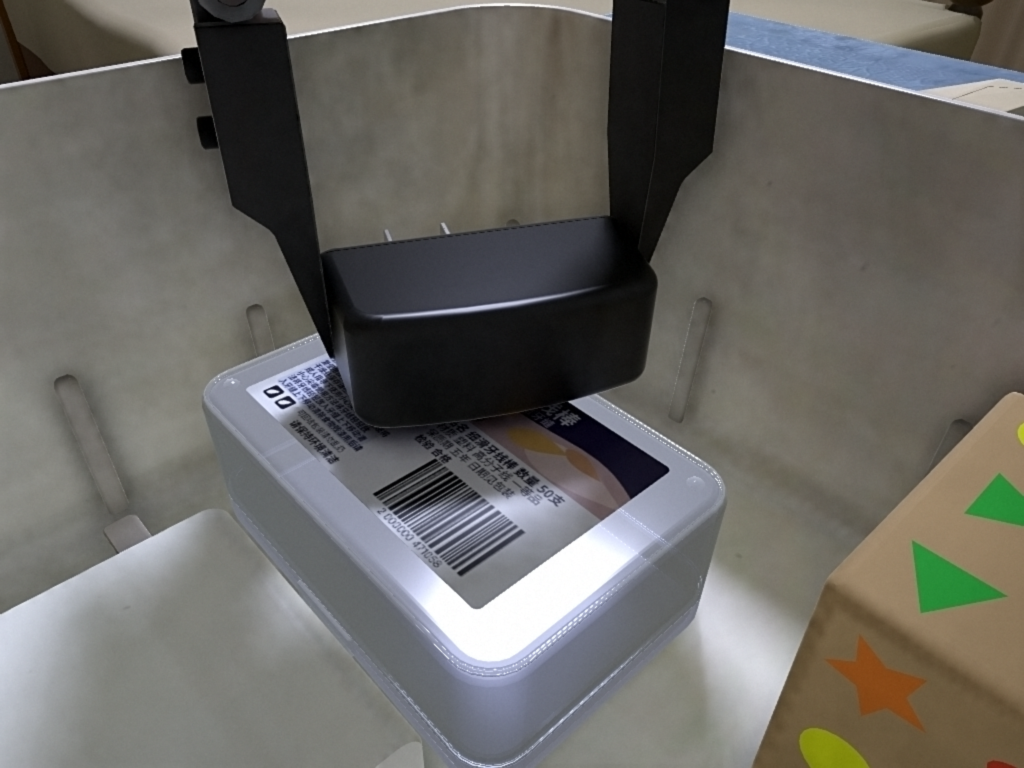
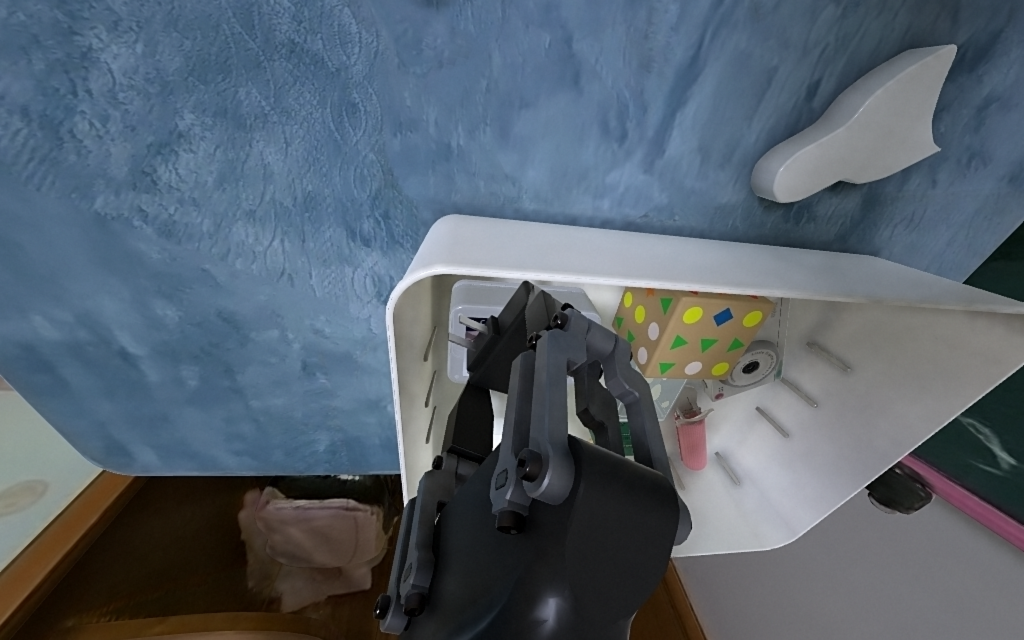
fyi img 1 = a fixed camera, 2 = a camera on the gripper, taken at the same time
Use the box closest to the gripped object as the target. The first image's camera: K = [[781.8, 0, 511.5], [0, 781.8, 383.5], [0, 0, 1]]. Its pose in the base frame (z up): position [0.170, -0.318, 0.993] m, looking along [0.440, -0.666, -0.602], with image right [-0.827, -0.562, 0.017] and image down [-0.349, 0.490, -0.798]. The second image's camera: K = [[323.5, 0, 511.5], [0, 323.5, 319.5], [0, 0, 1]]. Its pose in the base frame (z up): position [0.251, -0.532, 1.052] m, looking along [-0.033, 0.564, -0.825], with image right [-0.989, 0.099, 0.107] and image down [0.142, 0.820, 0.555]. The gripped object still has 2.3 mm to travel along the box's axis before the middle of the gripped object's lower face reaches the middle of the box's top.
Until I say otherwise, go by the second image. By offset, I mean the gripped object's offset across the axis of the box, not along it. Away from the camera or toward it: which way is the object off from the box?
toward

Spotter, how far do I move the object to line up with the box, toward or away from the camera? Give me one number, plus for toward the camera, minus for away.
-18 mm

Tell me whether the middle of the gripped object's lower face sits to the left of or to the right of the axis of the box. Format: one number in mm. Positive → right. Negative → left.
-1
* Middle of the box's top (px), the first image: (447, 429)
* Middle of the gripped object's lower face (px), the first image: (493, 368)
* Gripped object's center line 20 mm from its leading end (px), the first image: (493, 281)
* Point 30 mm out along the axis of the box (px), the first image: (441, 287)
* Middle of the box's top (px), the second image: (522, 350)
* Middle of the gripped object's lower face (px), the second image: (517, 330)
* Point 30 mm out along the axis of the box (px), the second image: (530, 386)
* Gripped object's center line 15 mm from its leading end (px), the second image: (521, 346)
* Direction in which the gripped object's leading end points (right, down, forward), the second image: [-0.12, -0.56, 0.82]
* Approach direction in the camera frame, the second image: [-0.11, -0.55, 0.83]
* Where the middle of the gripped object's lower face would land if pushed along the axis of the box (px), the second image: (516, 328)
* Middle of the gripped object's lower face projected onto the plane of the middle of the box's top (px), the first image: (493, 378)
